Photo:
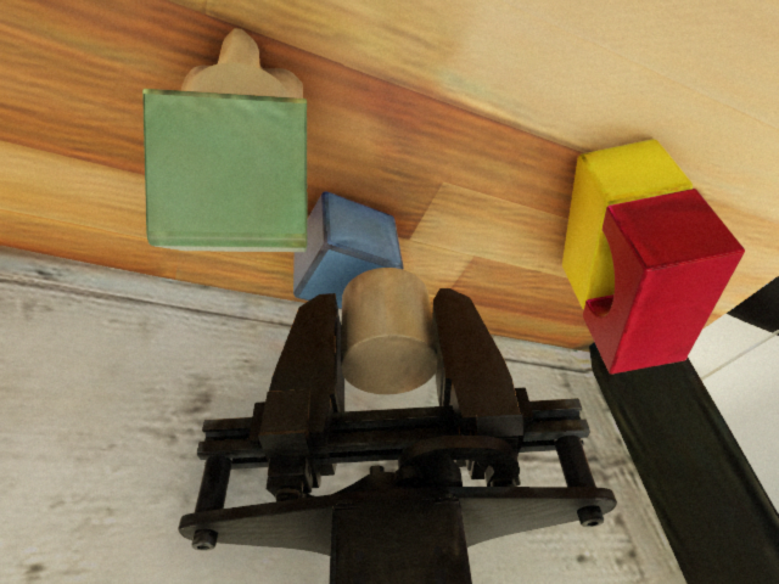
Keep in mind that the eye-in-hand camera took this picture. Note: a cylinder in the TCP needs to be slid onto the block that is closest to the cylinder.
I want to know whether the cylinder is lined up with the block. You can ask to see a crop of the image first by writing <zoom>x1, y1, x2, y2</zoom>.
<zoom>230, 190, 550, 510</zoom>
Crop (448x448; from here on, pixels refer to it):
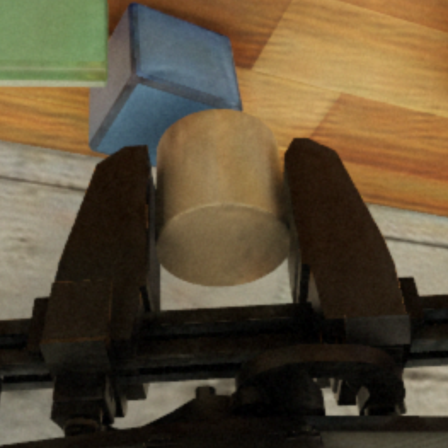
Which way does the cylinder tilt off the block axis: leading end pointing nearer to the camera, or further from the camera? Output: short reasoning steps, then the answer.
If it were straight, the cylinder would be seen about 50° from end-on
It's seen about 45° from end-on
Its tail end leans 50 - 45 = 5° nearer to the camera, so its leading end points further from the camera
Answer: further
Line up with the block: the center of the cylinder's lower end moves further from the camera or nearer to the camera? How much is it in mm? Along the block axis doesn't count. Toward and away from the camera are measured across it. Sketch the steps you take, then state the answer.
Leading end at (217, 152), block at (165, 131)
Gap along the axis ≈ 9.9 mm
Pushed straight on, it lands at (213, 122)
Its miss has a component of 3.8 px nearer to the camera
Scale that way ≈ 2.68 px/mm
Offset = 3.8 / 2.68 = 1.4 mm
Answer: 1.4 mm further
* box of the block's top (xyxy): [87, 76, 245, 178]
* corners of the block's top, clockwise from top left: (133, 76), (245, 110), (192, 178), (87, 152)
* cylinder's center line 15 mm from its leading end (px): (220, 199)
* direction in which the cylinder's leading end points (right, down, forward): [-0.05, -0.70, 0.71]
